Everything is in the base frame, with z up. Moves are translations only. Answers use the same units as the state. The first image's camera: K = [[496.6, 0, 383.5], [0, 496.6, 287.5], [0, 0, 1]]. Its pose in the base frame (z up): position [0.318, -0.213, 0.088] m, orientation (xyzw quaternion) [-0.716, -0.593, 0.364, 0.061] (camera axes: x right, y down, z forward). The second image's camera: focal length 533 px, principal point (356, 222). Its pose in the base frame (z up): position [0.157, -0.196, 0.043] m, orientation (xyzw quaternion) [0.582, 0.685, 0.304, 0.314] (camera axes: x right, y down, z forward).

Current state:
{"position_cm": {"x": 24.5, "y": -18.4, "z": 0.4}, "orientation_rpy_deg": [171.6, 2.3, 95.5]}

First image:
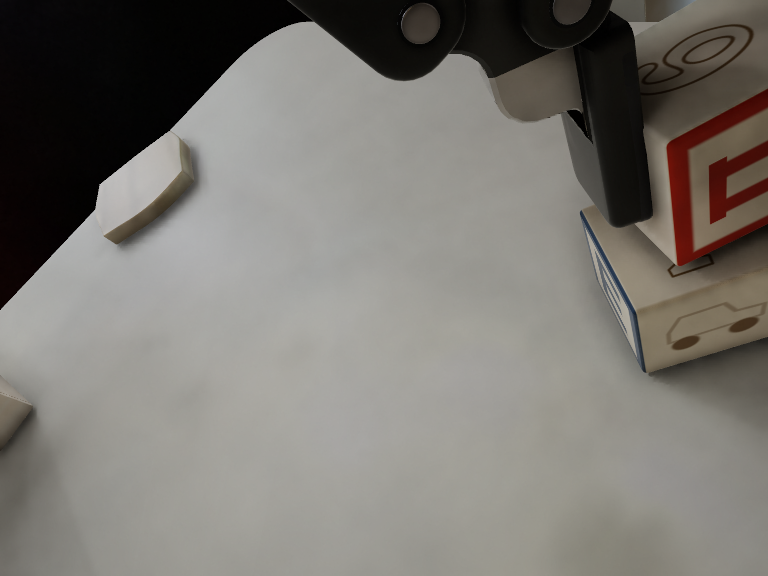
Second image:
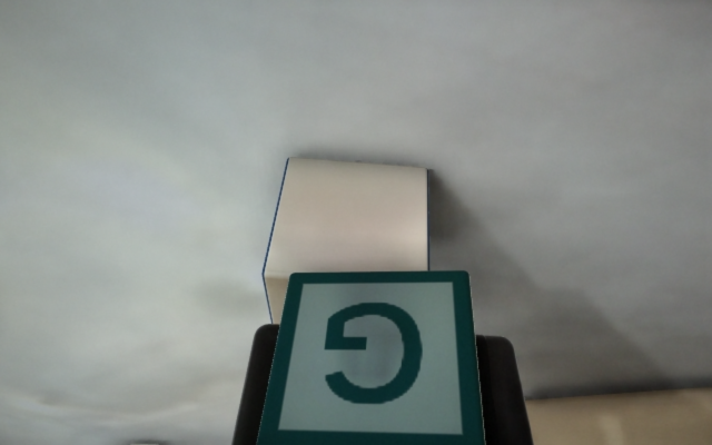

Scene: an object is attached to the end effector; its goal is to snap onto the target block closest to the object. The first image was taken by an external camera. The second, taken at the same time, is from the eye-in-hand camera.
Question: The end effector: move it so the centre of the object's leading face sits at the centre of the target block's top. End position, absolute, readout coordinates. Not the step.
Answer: {"x": 25.2, "y": -19.1, "z": 0.2}
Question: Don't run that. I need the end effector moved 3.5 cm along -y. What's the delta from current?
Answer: {"x": 0.0, "y": -3.5, "z": 0.0}
